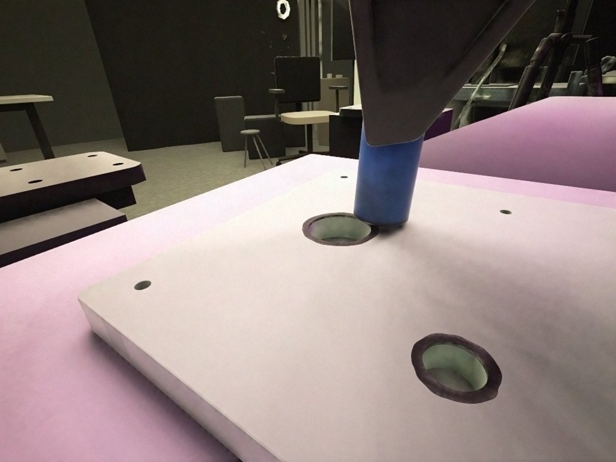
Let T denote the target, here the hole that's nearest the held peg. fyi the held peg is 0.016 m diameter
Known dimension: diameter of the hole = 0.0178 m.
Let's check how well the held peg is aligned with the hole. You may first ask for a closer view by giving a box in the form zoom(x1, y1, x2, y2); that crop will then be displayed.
zoom(290, 70, 540, 320)
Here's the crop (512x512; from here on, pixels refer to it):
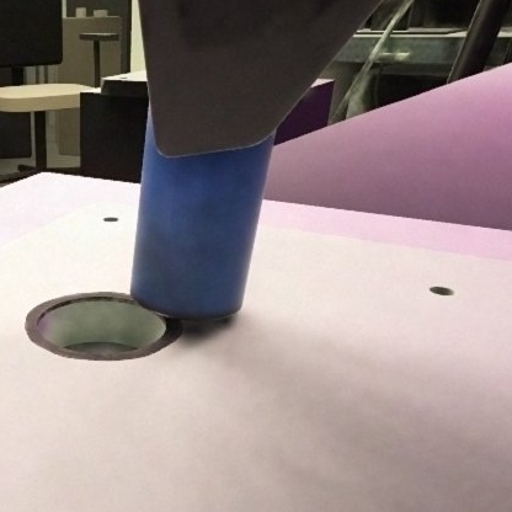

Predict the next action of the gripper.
Tilt the held peg's upper end 4° left, pivoting on its bottom. Move the held peg 11.7 mm left and 5.5 mm towards the camera. Then guide it straight in.

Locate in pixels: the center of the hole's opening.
[100, 322]

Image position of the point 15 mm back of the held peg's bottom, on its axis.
[200, 196]

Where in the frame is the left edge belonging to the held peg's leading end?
[129, 293]

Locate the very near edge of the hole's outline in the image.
[95, 353]

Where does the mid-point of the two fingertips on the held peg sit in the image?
[213, 135]

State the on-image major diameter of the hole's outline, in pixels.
129 px

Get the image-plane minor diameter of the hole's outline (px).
57 px

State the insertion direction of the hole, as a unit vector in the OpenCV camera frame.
[0.03, 0.89, 0.45]

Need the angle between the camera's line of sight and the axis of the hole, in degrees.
64°

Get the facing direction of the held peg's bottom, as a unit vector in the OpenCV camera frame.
[-0.03, 0.89, 0.45]

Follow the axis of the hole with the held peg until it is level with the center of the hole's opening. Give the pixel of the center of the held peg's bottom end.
[184, 309]
